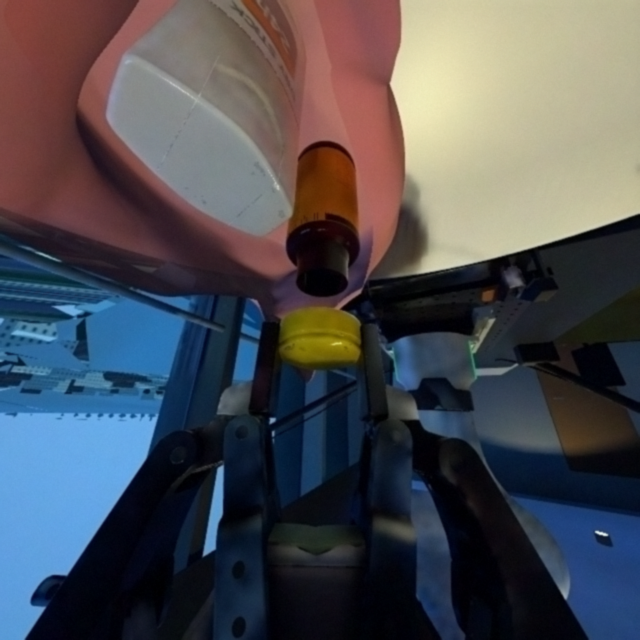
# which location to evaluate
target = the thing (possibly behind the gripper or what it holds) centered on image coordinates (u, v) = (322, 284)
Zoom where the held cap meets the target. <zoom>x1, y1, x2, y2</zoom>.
<zoom>220, 210, 420, 410</zoom>
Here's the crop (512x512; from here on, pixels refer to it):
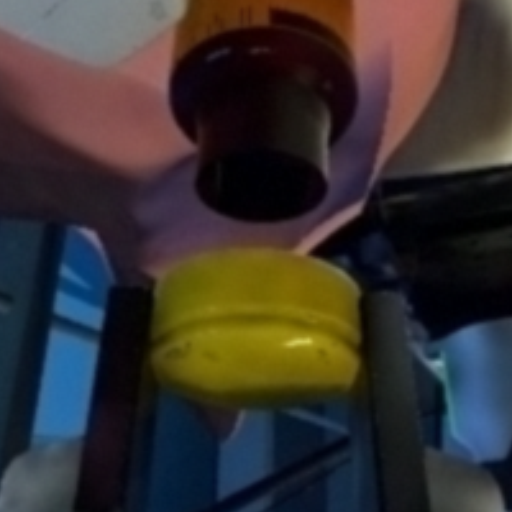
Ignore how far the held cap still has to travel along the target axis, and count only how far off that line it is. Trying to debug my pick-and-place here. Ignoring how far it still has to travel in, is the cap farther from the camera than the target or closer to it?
Closer
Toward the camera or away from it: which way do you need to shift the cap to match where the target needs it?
Away
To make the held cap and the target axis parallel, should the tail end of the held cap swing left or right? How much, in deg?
0 degrees
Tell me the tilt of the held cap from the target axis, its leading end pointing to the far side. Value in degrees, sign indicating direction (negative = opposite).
7
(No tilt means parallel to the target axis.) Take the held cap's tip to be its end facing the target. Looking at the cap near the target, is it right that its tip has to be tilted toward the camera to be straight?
Yes
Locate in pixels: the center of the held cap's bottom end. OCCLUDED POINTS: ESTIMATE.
(257, 306)
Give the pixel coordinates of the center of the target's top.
(261, 190)
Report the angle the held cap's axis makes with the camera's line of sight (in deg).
62
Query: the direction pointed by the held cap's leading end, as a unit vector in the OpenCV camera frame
[0.03, -0.86, 0.51]
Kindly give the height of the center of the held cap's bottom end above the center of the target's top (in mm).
34.2
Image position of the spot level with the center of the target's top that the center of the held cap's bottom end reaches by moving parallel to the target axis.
(261, 160)
